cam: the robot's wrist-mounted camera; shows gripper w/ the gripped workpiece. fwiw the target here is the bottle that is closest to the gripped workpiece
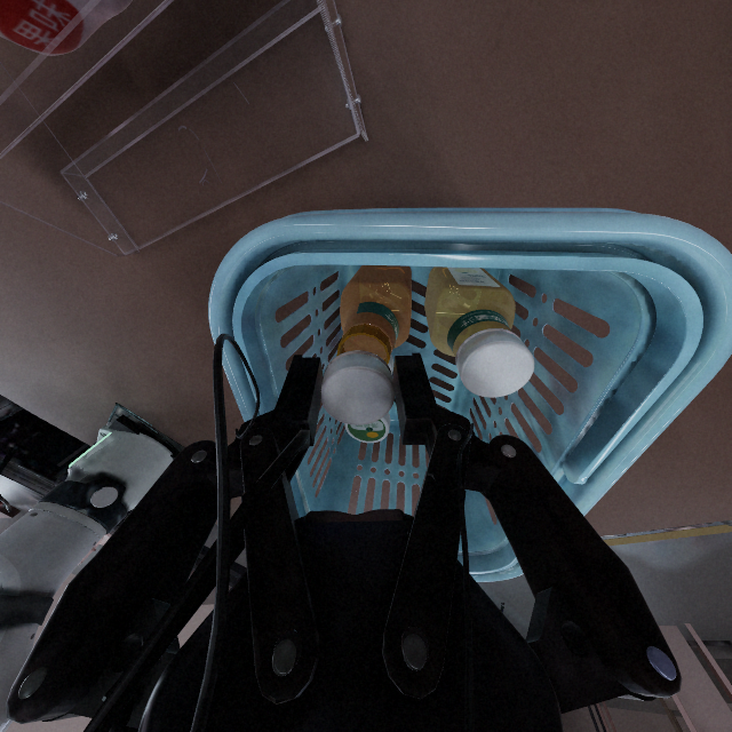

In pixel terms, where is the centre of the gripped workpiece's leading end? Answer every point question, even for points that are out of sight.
(358, 380)
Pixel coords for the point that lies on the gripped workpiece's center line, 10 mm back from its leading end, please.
(357, 390)
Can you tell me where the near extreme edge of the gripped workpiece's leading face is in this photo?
(366, 350)
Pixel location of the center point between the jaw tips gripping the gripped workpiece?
(357, 365)
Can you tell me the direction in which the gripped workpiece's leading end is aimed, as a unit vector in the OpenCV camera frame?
[-0.02, -0.52, 0.86]
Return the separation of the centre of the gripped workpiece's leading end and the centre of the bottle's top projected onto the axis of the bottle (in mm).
16.0
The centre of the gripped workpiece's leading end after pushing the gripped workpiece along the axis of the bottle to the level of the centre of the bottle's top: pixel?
(362, 365)
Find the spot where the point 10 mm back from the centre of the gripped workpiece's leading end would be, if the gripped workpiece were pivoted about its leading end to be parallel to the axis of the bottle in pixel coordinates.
(354, 391)
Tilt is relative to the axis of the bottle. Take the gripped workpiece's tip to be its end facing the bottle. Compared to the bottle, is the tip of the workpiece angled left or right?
Left.
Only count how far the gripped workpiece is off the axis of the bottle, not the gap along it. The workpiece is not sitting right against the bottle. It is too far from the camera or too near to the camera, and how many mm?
Too far from the camera, by 5.8 mm.
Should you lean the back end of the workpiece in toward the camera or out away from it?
away
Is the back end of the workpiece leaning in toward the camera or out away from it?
toward
